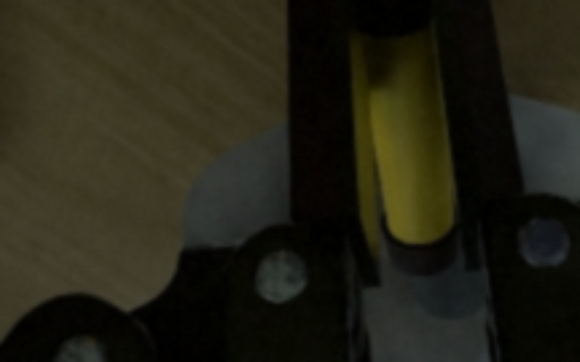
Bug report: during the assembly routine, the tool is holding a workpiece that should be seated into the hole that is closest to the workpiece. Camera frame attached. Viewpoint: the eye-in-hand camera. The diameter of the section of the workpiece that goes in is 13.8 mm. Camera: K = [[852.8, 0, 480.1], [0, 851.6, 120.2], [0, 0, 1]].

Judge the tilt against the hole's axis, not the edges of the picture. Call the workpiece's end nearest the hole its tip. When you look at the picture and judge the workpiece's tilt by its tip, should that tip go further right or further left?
The tip should go further right.

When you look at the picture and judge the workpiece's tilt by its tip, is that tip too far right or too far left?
The tip is too far left.

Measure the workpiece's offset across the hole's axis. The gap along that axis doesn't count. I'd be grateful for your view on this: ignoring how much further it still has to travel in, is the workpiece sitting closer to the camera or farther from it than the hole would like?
farther

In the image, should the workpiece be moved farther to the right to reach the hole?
Yes

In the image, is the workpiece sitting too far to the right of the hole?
No

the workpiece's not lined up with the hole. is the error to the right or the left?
to the left

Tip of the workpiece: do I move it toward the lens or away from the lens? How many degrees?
Away from the lens, 11°
